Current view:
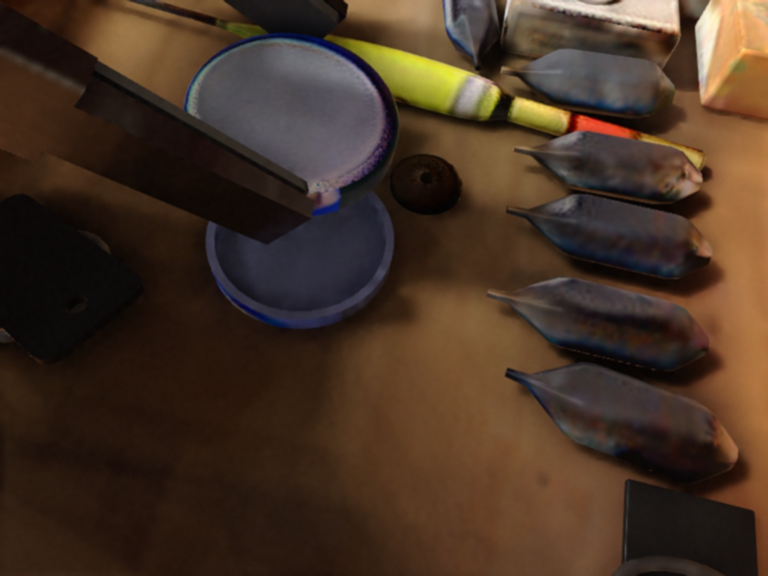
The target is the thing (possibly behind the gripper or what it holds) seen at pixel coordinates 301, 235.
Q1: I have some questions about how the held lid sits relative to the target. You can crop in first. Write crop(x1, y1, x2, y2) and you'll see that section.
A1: crop(70, 50, 520, 500)
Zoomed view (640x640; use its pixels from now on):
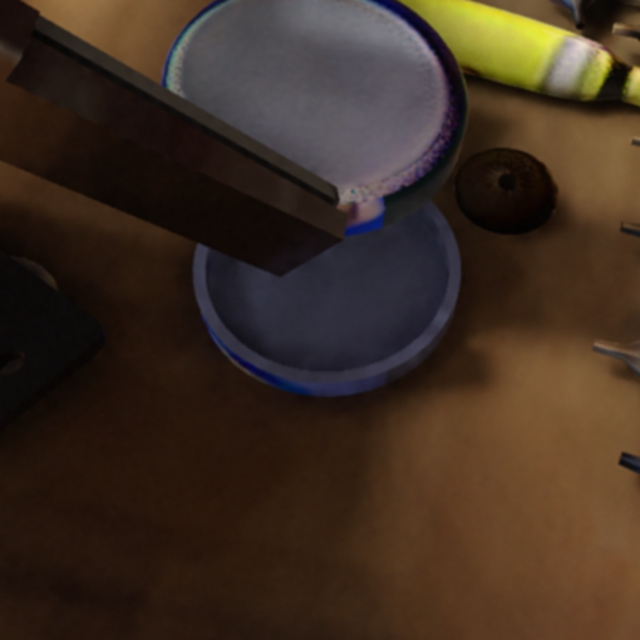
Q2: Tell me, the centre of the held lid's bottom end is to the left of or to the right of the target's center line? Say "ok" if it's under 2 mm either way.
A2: ok
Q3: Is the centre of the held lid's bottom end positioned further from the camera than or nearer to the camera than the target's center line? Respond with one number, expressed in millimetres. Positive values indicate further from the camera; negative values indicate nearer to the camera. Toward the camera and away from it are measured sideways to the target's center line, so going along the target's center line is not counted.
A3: 15.4
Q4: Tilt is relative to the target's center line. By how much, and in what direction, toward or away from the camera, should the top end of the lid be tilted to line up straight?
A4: 3° away from the camera
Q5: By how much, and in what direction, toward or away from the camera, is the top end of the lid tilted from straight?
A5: 3° toward the camera
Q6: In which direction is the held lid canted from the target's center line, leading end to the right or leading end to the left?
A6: left
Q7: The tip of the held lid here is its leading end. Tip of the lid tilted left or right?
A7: Left
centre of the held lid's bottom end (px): (318, 112)
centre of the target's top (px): (328, 263)
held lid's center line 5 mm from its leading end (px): (319, 90)
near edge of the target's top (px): (335, 384)
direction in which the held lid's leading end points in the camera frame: [-0.16, 0.44, 0.88]
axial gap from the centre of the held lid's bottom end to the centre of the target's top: 19.6 mm
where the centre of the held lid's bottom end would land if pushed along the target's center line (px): (322, 190)
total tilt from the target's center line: 5°
